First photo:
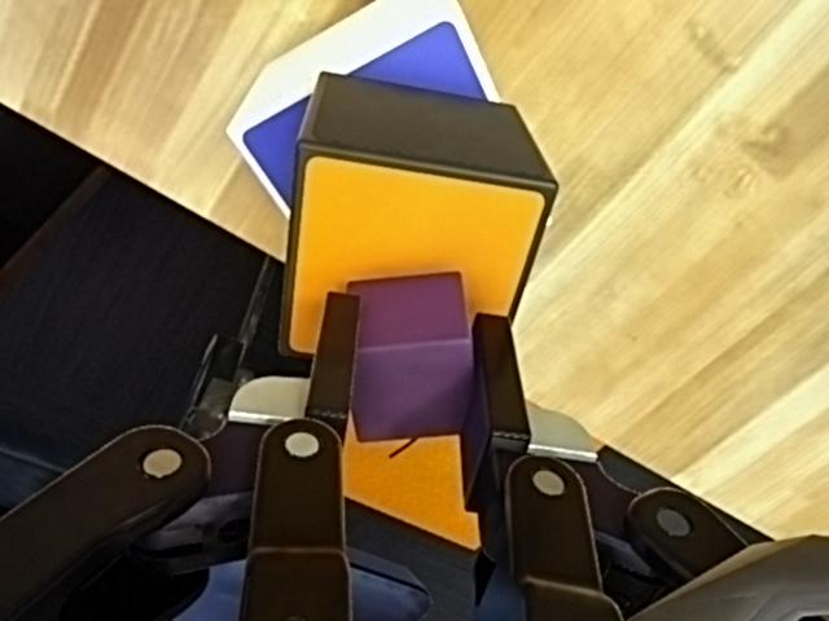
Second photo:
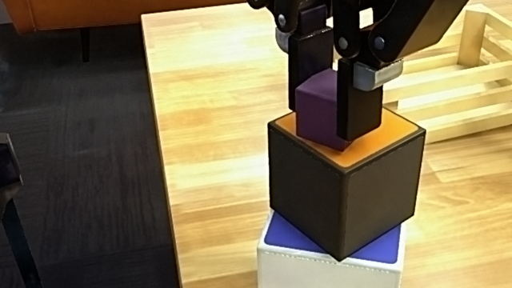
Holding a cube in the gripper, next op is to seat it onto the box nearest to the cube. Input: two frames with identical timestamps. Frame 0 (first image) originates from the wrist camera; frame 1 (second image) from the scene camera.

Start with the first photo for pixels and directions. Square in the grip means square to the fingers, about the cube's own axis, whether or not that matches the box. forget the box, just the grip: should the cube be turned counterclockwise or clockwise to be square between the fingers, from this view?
clockwise
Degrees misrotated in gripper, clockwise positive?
-16°
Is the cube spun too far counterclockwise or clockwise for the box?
Counterclockwise
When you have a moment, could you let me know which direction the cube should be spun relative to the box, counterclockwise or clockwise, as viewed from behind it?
Clockwise
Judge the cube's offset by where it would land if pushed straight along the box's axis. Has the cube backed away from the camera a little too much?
Yes
